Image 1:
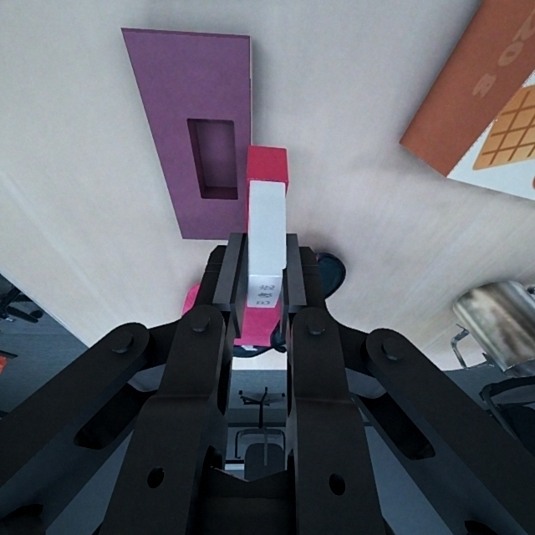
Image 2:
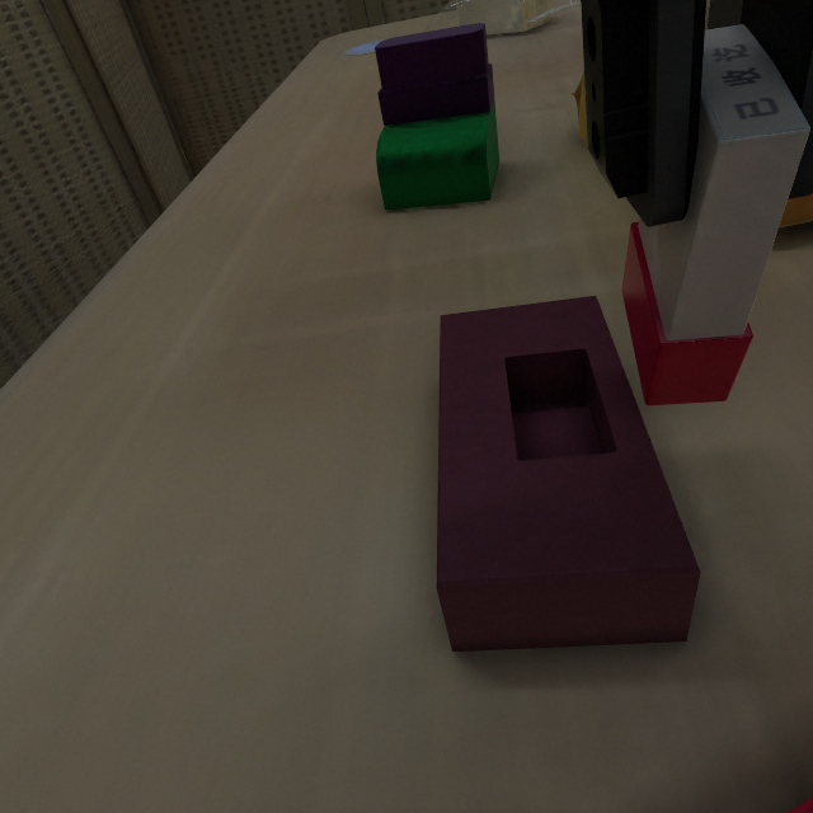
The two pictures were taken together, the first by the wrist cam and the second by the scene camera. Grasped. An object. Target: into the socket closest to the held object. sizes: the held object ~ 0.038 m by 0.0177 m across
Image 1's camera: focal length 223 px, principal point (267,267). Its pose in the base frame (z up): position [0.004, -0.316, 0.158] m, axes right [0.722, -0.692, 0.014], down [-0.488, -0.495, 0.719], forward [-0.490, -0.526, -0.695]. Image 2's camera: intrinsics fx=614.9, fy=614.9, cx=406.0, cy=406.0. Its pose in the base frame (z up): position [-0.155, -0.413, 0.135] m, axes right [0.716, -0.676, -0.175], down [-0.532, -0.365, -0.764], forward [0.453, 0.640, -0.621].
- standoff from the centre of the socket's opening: 16 mm
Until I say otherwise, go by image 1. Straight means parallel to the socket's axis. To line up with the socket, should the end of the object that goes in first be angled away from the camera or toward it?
away
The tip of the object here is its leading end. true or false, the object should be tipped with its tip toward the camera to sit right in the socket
false
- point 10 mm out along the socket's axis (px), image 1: (212,171)
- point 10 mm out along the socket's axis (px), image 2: (553,369)
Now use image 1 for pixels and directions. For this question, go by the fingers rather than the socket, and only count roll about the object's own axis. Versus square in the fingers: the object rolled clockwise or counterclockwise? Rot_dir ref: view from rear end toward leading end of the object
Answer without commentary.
clockwise
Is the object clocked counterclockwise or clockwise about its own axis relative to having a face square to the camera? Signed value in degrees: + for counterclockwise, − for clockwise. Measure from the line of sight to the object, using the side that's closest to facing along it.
-5
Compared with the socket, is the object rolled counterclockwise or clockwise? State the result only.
clockwise
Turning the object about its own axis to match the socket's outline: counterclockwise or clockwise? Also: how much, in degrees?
counterclockwise, 3°
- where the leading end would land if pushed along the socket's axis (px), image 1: (264,168)
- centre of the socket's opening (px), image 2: (554,399)
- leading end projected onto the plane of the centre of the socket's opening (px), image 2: (664,390)
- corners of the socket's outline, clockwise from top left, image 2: (504,357), (585,348), (617,452), (517,461)
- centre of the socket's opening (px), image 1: (215,164)
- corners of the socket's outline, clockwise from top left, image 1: (186,118), (233,120), (238,199), (201,198)
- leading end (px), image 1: (264,180)
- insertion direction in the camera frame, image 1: [-0.01, -0.72, 0.69]
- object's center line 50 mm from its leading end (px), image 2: (716,158)
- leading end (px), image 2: (670,340)
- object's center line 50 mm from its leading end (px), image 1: (264,261)
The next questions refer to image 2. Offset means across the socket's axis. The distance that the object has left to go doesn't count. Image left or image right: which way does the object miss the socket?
Image right
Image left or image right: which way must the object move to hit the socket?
Image left
